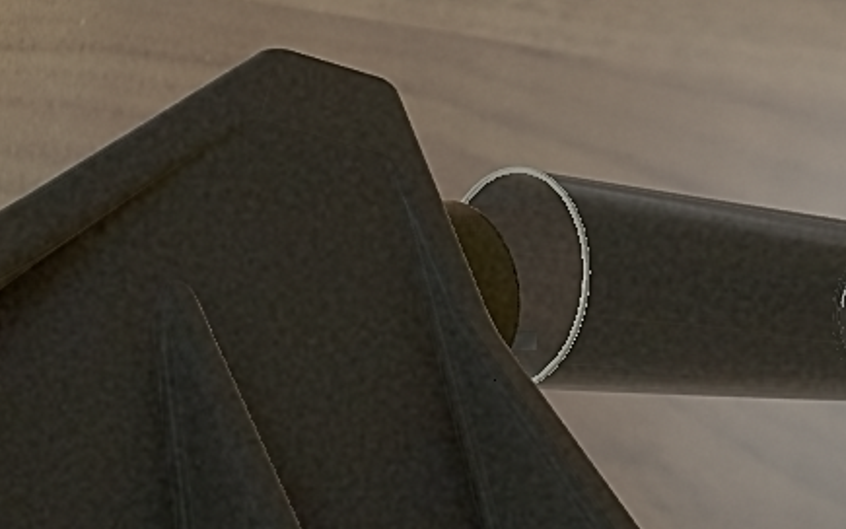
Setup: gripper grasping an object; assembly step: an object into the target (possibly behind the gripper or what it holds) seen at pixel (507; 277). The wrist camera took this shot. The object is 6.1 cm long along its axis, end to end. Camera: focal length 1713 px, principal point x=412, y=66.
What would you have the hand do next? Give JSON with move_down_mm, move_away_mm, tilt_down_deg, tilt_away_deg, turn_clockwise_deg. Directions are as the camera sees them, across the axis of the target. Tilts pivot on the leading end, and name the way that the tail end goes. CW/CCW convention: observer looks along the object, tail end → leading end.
{"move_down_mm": -1.7, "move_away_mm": -2.2, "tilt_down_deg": -9, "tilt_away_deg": 4, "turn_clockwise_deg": 0}
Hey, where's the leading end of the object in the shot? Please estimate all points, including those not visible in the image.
x=455, y=293
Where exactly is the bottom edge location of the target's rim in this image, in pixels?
x=498, y=384
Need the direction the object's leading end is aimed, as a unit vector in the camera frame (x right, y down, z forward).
[0.73, 0.00, 0.68]
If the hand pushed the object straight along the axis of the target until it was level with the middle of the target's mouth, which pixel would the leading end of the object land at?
x=488, y=296
